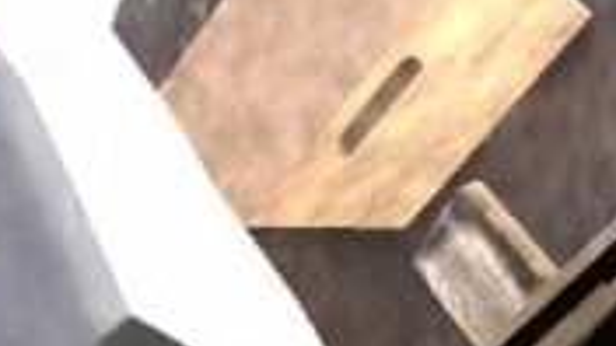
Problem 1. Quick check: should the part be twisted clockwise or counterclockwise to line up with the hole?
clockwise

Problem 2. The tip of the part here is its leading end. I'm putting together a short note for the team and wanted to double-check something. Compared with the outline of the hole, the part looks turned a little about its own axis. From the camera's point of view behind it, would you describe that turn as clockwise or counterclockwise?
Counterclockwise

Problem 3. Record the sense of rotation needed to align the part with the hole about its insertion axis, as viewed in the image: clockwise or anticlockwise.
clockwise

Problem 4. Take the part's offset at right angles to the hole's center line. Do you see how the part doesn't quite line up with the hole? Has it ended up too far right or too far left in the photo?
It's ended up too far left.

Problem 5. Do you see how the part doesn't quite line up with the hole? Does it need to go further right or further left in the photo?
It needs to go further right.

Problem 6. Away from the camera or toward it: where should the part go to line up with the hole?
Toward it

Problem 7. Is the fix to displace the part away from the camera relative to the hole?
No

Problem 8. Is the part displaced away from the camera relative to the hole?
Yes
